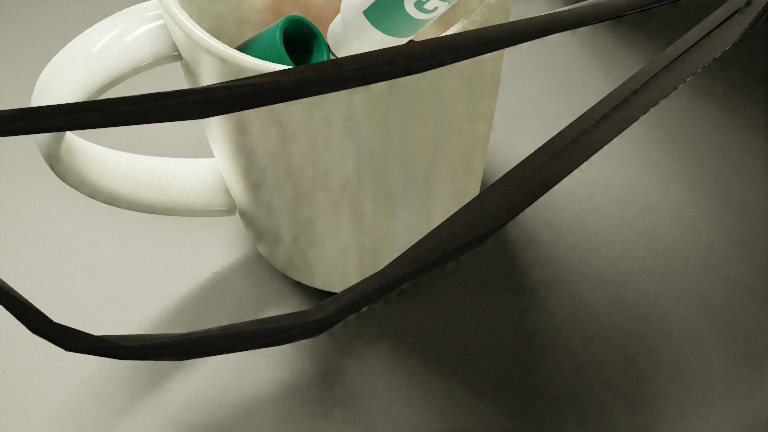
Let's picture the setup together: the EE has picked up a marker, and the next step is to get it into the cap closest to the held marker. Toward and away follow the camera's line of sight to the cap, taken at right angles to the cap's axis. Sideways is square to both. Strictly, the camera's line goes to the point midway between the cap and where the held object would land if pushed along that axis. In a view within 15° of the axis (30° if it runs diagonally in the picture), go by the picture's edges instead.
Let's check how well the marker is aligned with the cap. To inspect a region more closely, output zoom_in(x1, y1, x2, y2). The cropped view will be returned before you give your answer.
zoom_in(240, 0, 480, 240)
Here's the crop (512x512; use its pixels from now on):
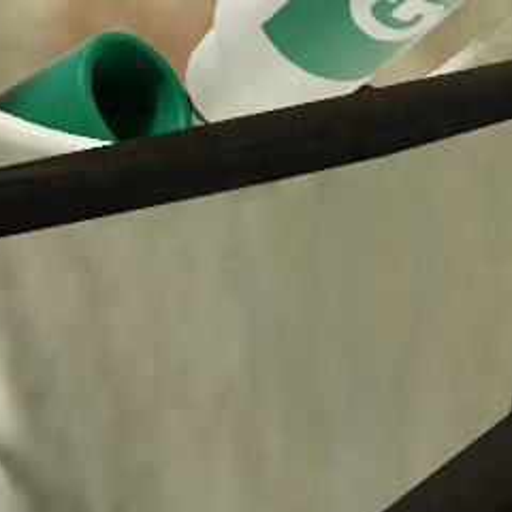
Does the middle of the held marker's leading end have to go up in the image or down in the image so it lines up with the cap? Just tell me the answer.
Up
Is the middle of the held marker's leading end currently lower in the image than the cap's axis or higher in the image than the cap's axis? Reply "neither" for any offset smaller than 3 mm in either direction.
Lower
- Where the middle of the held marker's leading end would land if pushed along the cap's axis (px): (184, 123)
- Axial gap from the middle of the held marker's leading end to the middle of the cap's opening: 3 mm
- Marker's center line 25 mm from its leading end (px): (303, 23)
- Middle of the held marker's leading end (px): (204, 110)
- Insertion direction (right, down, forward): [-0.65, 0.38, 0.66]
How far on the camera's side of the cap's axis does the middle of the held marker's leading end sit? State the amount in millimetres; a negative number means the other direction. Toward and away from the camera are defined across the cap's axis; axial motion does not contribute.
-4
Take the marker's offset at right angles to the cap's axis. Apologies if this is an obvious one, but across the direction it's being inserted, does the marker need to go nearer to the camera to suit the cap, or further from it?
nearer
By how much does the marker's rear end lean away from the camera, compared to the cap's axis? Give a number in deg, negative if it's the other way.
-17
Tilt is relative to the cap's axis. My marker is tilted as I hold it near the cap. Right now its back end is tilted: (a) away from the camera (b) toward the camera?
b
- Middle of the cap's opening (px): (138, 100)
